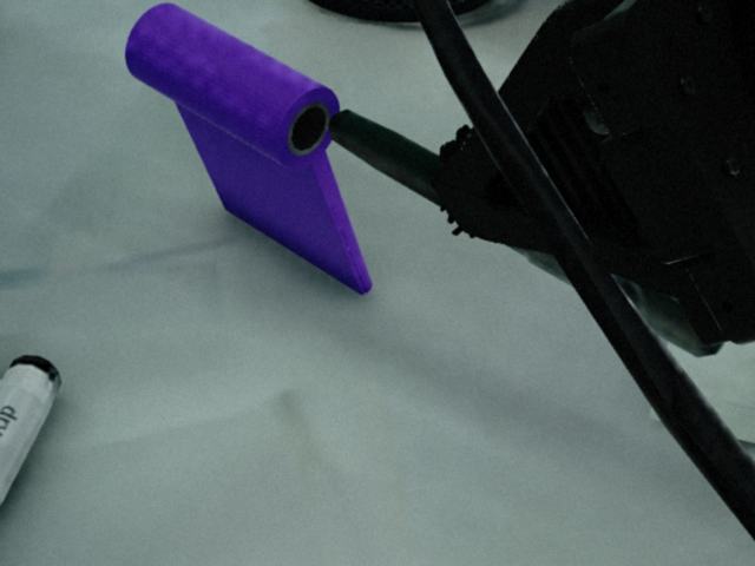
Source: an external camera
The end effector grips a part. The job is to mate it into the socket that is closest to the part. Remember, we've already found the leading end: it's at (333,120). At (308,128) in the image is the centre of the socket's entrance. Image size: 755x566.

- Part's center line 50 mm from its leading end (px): (511,220)
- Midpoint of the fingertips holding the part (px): (460,194)
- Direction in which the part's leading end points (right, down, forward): [-0.82, -0.48, 0.32]
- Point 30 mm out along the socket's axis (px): (401,181)
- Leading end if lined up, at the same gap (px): (317,133)
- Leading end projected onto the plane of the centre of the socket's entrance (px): (324,116)
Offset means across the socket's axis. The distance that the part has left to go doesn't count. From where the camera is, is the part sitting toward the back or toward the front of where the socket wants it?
back
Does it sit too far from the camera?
Yes.
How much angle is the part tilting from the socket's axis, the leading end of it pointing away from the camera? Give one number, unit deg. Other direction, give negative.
-14
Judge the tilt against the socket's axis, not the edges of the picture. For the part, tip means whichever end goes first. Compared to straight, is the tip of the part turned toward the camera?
Yes
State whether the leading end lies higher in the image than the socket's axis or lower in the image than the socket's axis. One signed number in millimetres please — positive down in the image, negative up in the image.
-4.5
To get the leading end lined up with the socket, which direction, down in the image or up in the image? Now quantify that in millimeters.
Down, 4.5 mm
